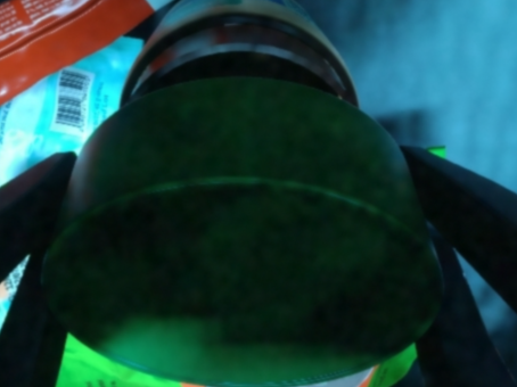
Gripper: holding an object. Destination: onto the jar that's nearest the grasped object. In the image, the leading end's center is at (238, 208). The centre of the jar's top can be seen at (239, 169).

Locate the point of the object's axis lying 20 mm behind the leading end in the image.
(238, 305)
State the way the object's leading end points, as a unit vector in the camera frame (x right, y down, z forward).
[0.04, -0.62, 0.78]
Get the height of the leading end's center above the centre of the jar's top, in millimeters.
14.6 mm
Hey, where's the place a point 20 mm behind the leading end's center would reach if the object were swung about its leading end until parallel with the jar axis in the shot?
(239, 277)
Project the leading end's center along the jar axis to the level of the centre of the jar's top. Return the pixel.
(238, 172)
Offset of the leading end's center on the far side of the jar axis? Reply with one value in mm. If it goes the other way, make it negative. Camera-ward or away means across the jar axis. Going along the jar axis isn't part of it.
0.6
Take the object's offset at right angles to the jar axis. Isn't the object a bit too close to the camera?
No
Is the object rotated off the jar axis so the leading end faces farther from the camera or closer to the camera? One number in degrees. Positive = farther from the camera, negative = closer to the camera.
-19.3
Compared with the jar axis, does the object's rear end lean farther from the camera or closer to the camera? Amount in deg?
farther, 19.3°
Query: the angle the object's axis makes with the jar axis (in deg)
19.4°
